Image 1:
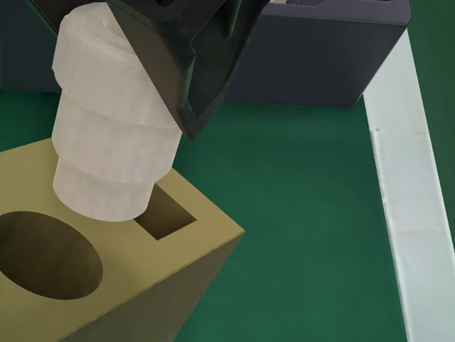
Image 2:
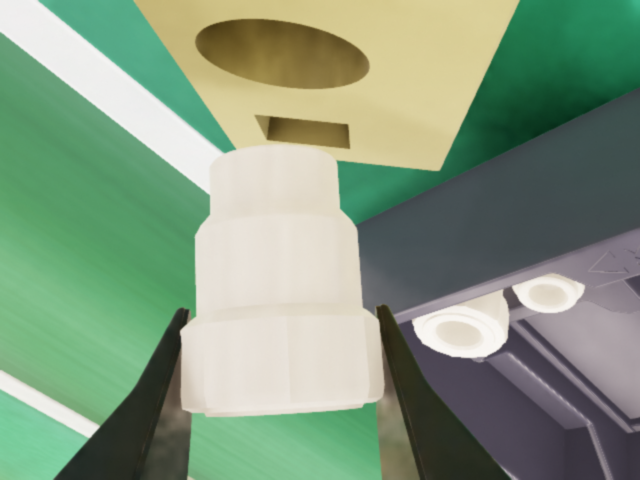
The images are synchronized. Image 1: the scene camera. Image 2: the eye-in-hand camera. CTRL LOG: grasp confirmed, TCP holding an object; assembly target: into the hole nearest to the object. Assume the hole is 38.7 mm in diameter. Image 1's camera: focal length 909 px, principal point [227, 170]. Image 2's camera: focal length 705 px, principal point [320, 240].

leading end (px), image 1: [100, 194]
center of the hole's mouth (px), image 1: [45, 253]
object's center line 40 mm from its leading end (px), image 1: [131, 81]
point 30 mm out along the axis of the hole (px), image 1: [84, 181]
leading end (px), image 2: [273, 165]
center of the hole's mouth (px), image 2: [282, 58]
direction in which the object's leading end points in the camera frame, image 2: [-0.06, -0.98, 0.21]
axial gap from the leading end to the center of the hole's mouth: 21.5 mm
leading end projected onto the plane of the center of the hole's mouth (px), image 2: [285, 78]
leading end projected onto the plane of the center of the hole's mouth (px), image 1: [73, 243]

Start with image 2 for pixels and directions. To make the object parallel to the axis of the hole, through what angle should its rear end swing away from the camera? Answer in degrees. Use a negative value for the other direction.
6

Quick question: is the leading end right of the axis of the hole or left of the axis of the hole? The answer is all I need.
right

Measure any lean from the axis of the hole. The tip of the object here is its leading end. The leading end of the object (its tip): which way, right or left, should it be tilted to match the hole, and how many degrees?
Right, 10°

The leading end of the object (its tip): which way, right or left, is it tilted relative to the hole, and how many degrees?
Left, 10°

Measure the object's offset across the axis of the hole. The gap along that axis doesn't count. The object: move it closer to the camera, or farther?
Closer

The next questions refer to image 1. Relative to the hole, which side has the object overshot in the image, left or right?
Right

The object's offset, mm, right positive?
6.2 mm
